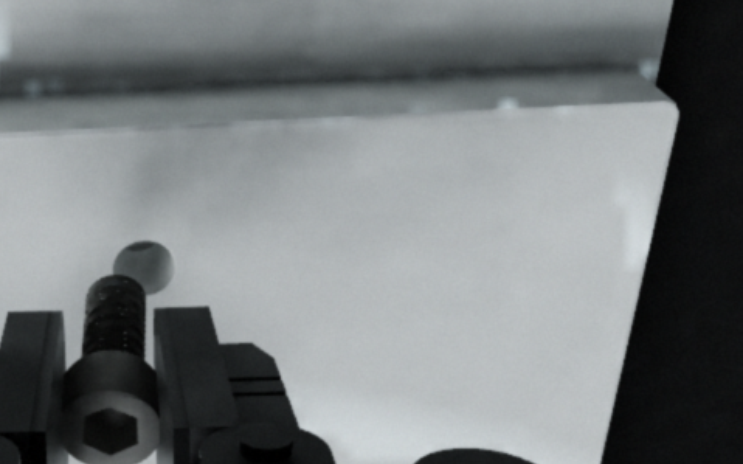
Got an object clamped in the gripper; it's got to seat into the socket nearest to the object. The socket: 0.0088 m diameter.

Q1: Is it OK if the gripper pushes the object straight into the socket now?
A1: No. Tilt the object's rear end 6° right and 4° towards the camera, pivoting on its leading end. Move the object 4.6 mm right and 3.0 mm away from the camera. Then push it straight in.

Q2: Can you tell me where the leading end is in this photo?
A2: [116, 296]

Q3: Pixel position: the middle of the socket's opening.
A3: [144, 268]

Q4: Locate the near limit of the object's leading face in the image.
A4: [111, 272]

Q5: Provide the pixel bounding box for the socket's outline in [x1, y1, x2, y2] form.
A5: [114, 241, 174, 295]

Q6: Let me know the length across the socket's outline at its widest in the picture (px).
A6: 61 px

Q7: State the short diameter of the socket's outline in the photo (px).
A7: 53 px

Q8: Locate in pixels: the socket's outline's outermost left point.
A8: [113, 273]

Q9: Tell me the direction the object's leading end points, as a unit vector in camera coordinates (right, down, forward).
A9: [0.06, -0.59, 0.81]

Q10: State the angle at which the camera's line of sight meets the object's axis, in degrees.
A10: 35°

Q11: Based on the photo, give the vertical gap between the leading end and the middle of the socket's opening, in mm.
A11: 11.8 mm

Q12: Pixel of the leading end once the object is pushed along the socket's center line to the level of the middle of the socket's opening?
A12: [110, 256]

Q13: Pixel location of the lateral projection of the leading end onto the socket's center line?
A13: [151, 310]
